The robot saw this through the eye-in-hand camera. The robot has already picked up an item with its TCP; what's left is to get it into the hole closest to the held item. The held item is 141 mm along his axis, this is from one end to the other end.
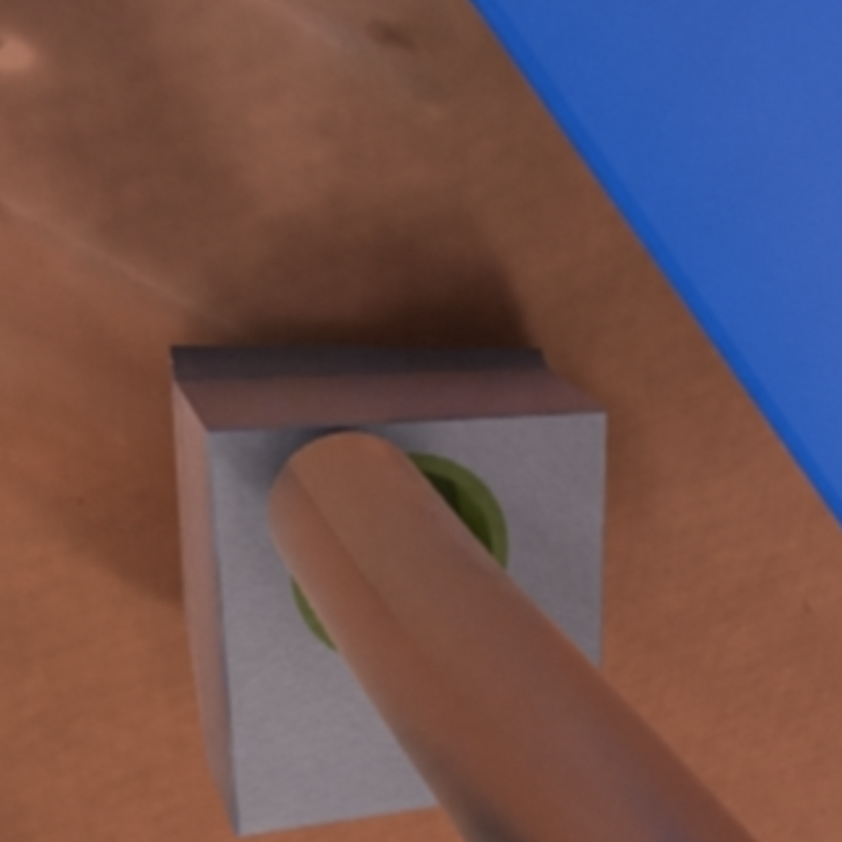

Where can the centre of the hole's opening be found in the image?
(402, 561)
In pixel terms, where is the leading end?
(342, 502)
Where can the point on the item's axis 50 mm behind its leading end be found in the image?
(475, 674)
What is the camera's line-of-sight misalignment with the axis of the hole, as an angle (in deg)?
23°
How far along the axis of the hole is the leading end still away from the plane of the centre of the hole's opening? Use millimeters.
7 mm
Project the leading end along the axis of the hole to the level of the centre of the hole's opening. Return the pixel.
(330, 486)
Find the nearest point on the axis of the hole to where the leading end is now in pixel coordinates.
(416, 578)
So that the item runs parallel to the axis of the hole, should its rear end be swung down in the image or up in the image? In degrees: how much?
Up, 3°
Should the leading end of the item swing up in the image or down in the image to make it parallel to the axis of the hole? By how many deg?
Down, 3°
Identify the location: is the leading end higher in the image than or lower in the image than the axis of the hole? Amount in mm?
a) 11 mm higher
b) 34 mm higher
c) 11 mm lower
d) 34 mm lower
a
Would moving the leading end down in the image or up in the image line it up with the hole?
Down
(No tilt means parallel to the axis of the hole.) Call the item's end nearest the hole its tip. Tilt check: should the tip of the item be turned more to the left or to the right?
right
